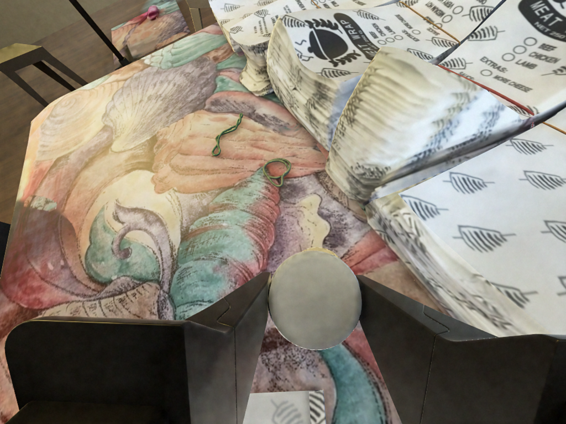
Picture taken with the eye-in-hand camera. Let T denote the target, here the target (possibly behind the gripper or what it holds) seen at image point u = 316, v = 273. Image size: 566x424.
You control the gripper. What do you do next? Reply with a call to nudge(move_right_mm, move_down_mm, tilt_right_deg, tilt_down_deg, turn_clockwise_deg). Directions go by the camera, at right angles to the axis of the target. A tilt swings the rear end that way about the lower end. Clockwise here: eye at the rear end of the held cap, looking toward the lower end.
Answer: nudge(-0.3, -15.8, -10, -15, 0)
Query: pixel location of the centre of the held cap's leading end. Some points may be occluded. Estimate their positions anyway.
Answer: [312, 295]
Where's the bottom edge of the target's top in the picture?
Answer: [317, 302]
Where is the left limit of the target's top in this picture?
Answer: [290, 274]
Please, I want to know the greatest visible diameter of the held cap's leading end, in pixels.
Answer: 93
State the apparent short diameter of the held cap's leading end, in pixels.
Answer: 88
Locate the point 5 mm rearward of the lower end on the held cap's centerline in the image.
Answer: [314, 297]
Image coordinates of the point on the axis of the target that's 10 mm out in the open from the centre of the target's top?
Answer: [315, 270]
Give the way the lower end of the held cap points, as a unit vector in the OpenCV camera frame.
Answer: [0.02, 0.17, 0.99]
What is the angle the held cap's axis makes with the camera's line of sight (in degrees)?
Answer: 12.7
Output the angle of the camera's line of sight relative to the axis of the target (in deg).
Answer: 9.6
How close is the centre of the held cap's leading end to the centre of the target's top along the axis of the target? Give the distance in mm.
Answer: Hard to tell when looking along the axis: about 29 to 45 mm. A look from the side would settle it.
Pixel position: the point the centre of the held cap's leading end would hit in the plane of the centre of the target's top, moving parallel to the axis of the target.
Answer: [318, 300]
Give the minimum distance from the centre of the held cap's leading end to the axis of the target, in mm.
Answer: 16
